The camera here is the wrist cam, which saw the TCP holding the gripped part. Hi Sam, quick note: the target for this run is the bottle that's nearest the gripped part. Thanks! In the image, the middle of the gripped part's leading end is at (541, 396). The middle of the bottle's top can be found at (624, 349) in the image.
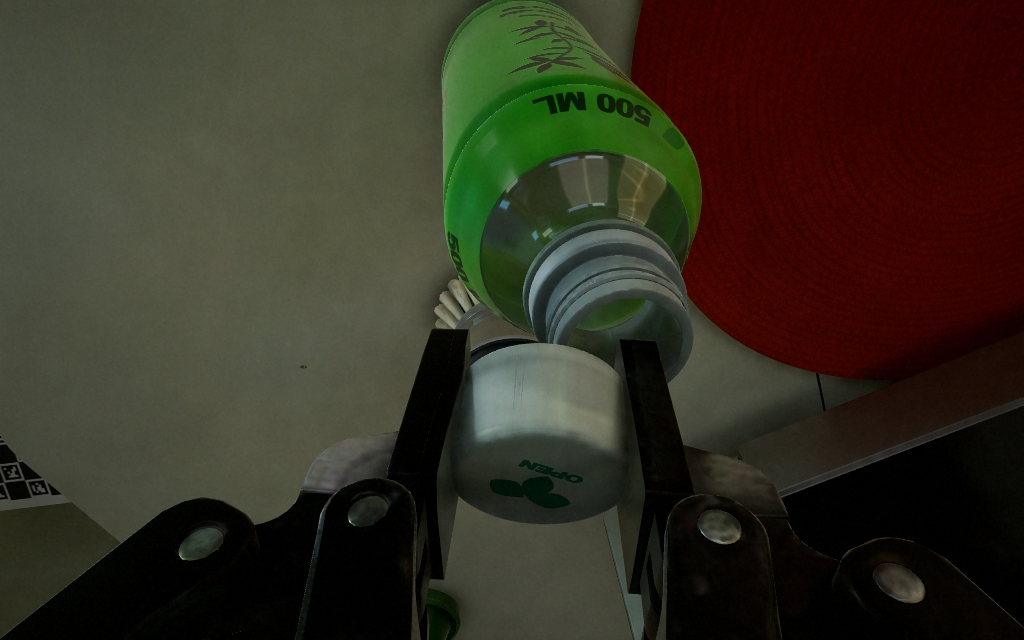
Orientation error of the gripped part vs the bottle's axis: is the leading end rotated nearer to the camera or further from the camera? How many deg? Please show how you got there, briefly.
Leading end at (541, 396)
10 mm back along its center line: (540, 445)
If it were straight, that would be at (549, 435)
The difference has a component of 8.2 px further from the camera
At about 4.49 px/mm, that's 8.2 / 4.49 = 1.8 mm
Its tail end leans asin(1.8 / 10) = 10° that way, so its leading end points nearer to the camera
Answer: 10° nearer

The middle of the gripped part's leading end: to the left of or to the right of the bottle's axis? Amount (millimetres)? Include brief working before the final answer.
Leading end at (541, 396), bottle at (624, 349)
Gap along the axis ≈ 5.8 mm
Pushed straight on, it lands at (537, 375)
Its miss has a component of 91.1 px to the left
Scale that way ≈ 5.55 px/mm
Offset = 91.1 / 5.55 = 16.4 mm
Answer: 16.4 mm left

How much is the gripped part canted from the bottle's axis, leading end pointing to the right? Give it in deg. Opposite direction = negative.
11

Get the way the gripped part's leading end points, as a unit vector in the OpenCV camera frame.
[0.05, -0.72, 0.69]

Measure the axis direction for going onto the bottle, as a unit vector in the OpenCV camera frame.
[-0.09, -0.55, 0.83]

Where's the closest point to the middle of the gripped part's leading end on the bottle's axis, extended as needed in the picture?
(632, 368)
